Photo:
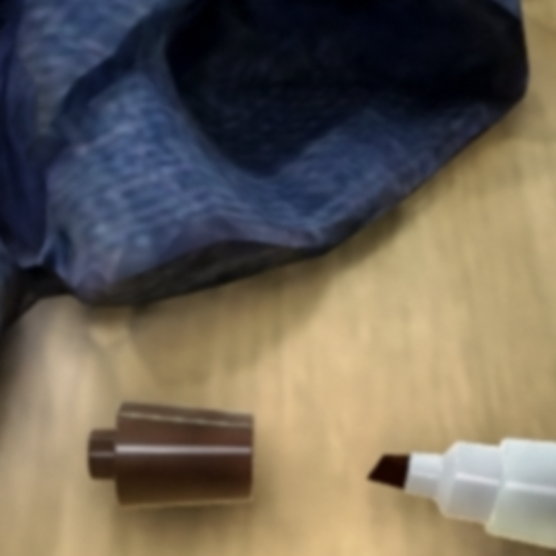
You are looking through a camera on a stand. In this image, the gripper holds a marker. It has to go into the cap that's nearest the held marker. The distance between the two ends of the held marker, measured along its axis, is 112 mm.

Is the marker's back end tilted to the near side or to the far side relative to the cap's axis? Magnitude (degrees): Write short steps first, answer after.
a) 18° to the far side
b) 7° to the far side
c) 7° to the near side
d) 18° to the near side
If it were straight, the marker would be seen about 96° from end-on
It's seen about 89° from end-on
Its back end leans 96 - 89 = 7° to the near side, so its leading end points to the far side
=> c
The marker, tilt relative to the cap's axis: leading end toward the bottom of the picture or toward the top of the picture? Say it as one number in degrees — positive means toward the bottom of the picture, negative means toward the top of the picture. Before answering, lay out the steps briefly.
Leading end at [368, 468]
20 mm back along its center line: [490, 487]
If it were straight, that would be at [490, 471]
The difference has a component of 16.6 px toward the bottom of the picture
At about 6.05 px/mm, that's 16.6 / 6.05 = 2.7 mm
Its back end leans asin(2.7 / 20) = 8° that way, so its leading end points toward the top of the picture
=> -8
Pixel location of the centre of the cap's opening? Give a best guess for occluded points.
[252, 457]
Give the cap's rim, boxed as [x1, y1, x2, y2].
[251, 417, 253, 496]
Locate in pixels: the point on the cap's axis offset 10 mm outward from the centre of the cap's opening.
[310, 458]
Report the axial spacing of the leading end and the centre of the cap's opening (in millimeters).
19.5 mm
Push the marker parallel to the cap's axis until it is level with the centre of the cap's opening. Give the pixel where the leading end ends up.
[252, 466]
